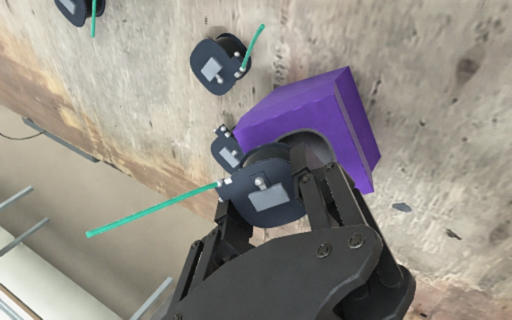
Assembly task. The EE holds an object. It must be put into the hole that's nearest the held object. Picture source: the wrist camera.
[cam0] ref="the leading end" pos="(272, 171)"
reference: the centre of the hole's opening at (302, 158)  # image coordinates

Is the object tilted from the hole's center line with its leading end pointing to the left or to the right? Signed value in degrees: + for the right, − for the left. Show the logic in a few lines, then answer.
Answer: Leading end at (272, 171)
50 mm back along its center line: (262, 239)
If it were straight, that would be at (252, 239)
The difference has a component of 9.9 px to the right
At about 2.62 px/mm, that's 9.9 / 2.62 = 3.8 mm
Its tail end leans asin(3.8 / 50) = 4° that way, so its leading end points to the left
Final answer: -4

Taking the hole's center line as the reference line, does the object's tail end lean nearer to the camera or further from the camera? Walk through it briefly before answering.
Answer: Leading end at (272, 171)
50 mm back along its center line: (262, 239)
If it were straight, that would be at (252, 239)
The difference has a component of 2.6 px nearer to the camera
At about 1.92 px/mm, that's 2.6 / 1.92 = 1.4 mm
Its tail end leans asin(1.4 / 50) = 2° that way, so its leading end points further from the camera
Final answer: nearer

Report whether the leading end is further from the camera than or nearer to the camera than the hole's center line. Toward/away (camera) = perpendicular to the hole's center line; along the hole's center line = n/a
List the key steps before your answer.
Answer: Leading end at (272, 171), hole at (302, 158)
Gap along the axis ≈ 22.1 mm
Pushed straight in, it lands at (279, 150)
Its miss has a component of 3.5 px nearer to the camera
Scale that way ≈ 1.58 px/mm
Offset = 3.5 / 1.58 = 2.2 mm
Final answer: nearer

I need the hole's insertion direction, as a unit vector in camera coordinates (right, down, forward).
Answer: [0.19, -0.50, 0.84]

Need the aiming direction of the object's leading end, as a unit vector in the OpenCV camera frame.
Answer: [0.12, -0.49, 0.86]

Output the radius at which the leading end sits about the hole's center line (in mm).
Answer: 13.7
